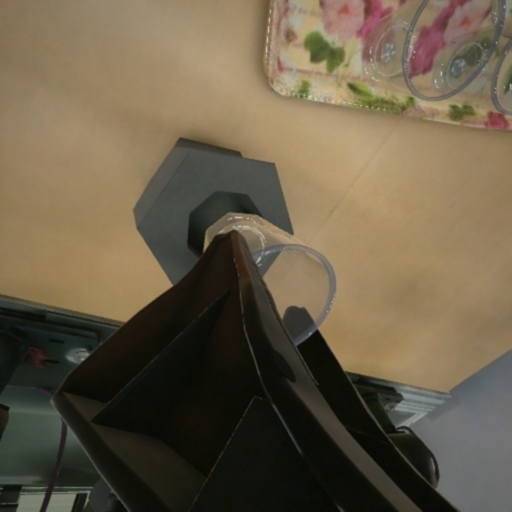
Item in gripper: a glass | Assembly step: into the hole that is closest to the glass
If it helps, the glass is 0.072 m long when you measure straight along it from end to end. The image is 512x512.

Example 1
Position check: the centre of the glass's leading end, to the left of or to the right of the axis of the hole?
Right
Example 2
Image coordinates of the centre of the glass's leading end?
(236, 244)
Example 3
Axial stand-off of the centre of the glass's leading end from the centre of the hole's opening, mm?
7.2 mm
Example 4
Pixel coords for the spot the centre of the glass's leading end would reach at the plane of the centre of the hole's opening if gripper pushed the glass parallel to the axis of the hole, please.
(233, 240)
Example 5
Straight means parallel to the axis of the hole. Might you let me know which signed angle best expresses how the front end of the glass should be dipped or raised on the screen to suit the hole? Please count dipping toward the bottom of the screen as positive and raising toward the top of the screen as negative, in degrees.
+4°
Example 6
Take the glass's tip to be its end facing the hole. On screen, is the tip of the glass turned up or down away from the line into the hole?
up
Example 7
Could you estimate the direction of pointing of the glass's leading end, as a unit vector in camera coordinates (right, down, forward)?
[-0.33, -0.45, 0.83]
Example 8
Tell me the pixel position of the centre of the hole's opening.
(227, 231)
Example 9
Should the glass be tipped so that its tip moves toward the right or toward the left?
Its tip should move toward the left.
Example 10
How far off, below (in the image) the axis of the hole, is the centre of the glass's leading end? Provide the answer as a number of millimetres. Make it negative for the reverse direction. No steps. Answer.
7.5
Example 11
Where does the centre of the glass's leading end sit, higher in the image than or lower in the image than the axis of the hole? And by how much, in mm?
Lower, 7.5 mm
